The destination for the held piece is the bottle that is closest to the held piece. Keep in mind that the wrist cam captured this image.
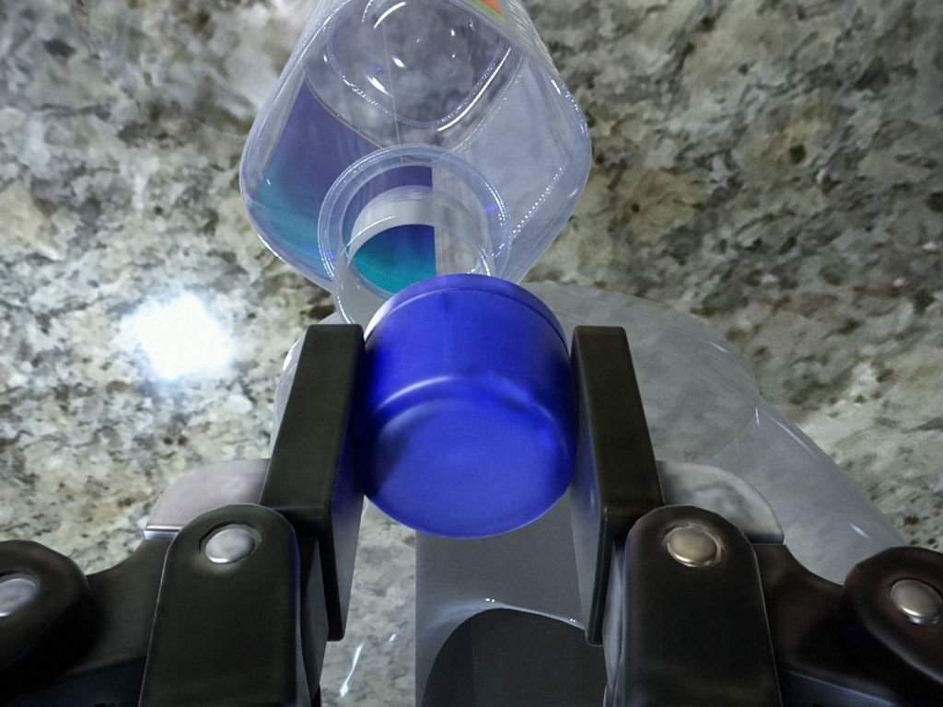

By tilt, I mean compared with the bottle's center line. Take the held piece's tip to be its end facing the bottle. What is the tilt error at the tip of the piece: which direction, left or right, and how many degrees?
Right, 3°

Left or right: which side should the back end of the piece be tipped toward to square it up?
Right

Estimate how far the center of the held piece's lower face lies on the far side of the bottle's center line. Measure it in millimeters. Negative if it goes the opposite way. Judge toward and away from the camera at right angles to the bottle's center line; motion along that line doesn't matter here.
+7.3

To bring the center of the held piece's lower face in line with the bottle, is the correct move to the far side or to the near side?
near side

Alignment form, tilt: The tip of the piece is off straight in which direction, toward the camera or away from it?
The tip is off straight by 5° toward the camera.

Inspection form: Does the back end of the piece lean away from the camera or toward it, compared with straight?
The back end leans 5° away from the camera.
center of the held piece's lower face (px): [465, 361]
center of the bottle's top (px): [415, 289]
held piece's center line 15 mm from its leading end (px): [464, 427]
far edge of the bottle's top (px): [419, 360]
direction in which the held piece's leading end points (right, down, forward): [0.00, -0.59, 0.81]

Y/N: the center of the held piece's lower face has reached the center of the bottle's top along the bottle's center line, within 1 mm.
no
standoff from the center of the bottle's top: 9.5 mm
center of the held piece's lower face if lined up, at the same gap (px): [415, 319]
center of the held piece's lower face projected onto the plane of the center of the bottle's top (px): [462, 329]
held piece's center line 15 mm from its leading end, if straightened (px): [470, 419]
